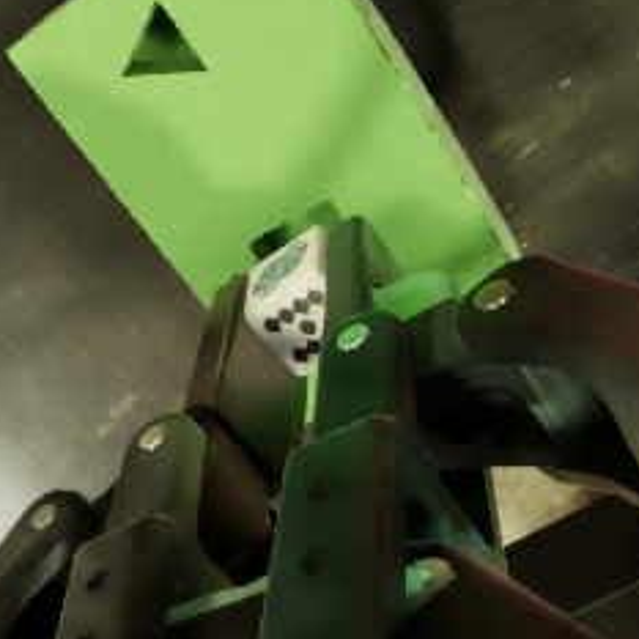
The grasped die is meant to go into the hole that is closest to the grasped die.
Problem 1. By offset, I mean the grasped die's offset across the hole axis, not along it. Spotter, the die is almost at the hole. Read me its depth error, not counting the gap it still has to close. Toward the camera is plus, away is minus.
+2.7 mm
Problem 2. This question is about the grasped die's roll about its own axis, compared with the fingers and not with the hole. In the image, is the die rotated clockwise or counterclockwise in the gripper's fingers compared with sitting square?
counterclockwise
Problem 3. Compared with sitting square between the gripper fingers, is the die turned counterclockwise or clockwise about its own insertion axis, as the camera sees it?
Counterclockwise
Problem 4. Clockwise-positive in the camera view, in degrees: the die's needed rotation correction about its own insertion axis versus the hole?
5°
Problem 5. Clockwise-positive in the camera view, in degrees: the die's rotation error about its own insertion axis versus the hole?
-5°
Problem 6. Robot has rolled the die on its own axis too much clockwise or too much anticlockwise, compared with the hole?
anticlockwise
